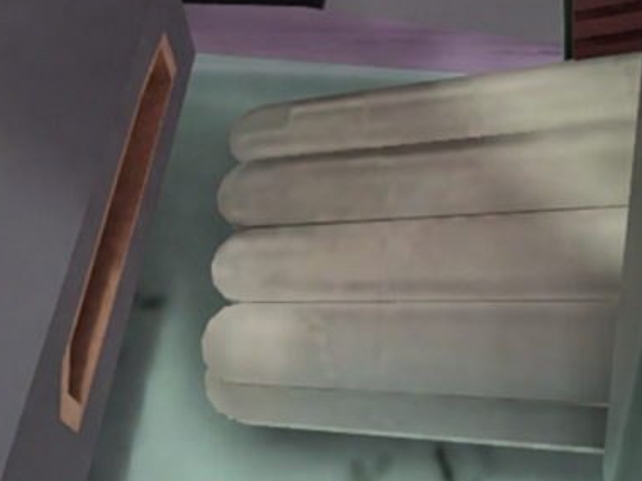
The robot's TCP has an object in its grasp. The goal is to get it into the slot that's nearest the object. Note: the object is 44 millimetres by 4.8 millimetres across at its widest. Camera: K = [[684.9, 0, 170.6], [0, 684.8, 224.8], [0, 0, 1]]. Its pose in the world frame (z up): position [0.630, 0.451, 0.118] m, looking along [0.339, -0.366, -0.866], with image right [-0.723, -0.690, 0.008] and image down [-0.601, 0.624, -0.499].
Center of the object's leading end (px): (217, 250)
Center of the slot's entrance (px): (124, 204)
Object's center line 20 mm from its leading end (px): (366, 243)
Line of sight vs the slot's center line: 68°
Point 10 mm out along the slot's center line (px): (205, 208)
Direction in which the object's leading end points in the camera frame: [-0.89, 0.06, 0.46]
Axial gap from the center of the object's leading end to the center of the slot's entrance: 8 mm
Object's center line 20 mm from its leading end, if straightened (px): (370, 260)
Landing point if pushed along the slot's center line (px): (160, 246)
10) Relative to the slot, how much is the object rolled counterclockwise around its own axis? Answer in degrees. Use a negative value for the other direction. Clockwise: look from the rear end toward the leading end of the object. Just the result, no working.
7
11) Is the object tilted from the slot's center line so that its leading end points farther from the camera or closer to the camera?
Farther
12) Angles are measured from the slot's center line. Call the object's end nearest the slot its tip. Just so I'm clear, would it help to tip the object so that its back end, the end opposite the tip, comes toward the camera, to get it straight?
No
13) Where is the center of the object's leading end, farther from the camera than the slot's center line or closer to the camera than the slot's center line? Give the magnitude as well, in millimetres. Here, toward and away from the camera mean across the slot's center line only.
15 mm farther
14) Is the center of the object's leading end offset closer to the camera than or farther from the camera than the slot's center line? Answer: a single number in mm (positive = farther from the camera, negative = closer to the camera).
15
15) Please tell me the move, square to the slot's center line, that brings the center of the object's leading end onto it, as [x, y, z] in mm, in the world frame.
[1.5, 4.6, 14.8]
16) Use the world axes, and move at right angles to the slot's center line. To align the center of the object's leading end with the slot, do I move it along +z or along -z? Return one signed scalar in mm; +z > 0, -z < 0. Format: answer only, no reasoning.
15
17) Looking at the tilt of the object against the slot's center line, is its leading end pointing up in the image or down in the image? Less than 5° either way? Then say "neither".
Down
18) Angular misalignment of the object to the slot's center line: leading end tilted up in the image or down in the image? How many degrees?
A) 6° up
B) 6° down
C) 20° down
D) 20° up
B
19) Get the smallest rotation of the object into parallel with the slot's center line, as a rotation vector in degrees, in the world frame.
[6, -10, 0]
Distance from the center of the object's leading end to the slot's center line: 16 mm
